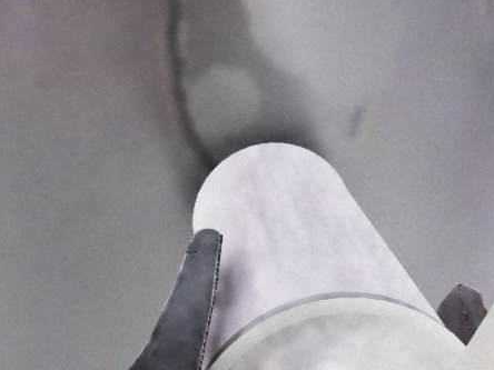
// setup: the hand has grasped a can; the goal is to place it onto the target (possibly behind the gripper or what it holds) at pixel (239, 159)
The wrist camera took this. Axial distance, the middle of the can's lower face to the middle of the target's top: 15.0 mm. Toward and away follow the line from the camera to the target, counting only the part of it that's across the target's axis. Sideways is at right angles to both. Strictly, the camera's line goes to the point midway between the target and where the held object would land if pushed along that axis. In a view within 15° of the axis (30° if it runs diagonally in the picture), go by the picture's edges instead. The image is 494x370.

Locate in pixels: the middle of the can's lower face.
[272, 219]

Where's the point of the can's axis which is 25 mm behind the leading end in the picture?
[280, 246]

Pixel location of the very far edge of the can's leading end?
[309, 283]

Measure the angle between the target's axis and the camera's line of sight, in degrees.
13°

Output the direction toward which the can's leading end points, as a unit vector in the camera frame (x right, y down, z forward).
[-0.09, -0.16, 0.98]

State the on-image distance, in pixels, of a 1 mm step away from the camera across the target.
2.8

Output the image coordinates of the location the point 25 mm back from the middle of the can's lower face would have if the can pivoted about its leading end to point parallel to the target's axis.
[286, 243]

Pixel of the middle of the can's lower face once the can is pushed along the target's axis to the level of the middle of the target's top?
[266, 207]

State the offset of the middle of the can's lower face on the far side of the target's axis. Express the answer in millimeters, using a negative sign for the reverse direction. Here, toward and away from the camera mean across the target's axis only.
19

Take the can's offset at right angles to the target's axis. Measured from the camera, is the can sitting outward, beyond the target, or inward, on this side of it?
Outward

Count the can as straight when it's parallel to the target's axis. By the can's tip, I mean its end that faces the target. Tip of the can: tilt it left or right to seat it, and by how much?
Left by 4°

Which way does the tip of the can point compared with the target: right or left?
Right
